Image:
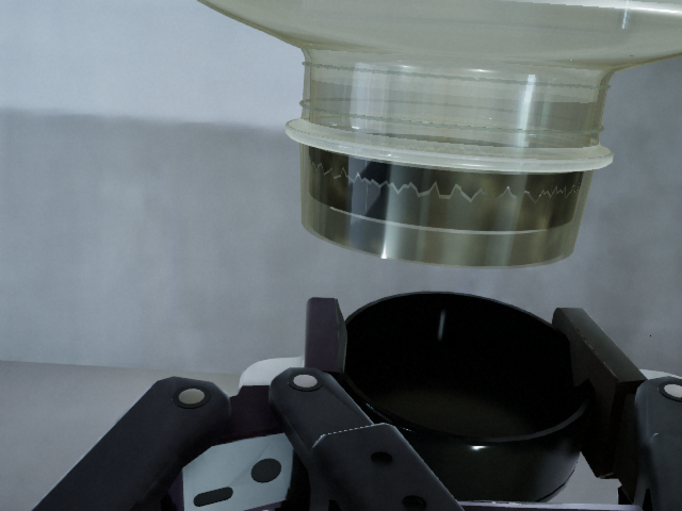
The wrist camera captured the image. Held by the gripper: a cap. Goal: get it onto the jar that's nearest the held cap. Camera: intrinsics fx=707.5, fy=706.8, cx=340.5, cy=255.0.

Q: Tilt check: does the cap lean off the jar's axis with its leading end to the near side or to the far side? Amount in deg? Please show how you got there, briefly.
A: Leading end at (461, 354)
10 mm back along its center line: (455, 392)
If it were straight, that would be at (455, 397)
The difference has a component of 3.8 px to the far side
At about 2.08 px/mm, that's 3.8 / 2.08 = 1.8 mm
Its back end leans asin(1.8 / 10) = 10° that way, so its leading end points to the near side
Answer: 10 deg to the near side

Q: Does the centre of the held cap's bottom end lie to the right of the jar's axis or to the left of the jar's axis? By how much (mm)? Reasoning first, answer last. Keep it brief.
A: Leading end at (461, 354), jar at (434, 229)
Gap along the axis ≈ 29.3 mm
Pushed straight on, it lands at (478, 218)
Its miss has a component of 42.5 px right
Scale that way ≈ 5.34 px/mm
Offset = 42.5 / 5.34 = 8.0 mm
Answer: 8.0 mm right

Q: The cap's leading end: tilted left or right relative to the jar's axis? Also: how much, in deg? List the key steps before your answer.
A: Leading end at (461, 354)
10 mm back along its center line: (455, 392)
If it were straight, that would be at (455, 397)
The difference has a component of 1.2 px left
At about 4.74 px/mm, that's 1.2 / 4.74 = 0.3 mm
Its back end leans asin(0.3 / 10) = 2° that way, so its leading end points right
Answer: 2 deg right

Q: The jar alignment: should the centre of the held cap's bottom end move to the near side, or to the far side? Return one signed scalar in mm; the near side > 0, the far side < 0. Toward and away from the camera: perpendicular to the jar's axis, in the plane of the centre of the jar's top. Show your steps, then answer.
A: Leading end at (461, 354), jar at (434, 229)
Gap along the axis ≈ 29.3 mm
Pushed straight on, it lands at (478, 218)
Its miss has a component of 15.7 px to the far side
Scale that way ≈ 1.14 px/mm
Offset = 15.7 / 1.14 = 13.8 mm
Answer: 13.8
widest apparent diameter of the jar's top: 274 px
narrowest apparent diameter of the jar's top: 63 px
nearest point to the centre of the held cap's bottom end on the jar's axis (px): (418, 376)
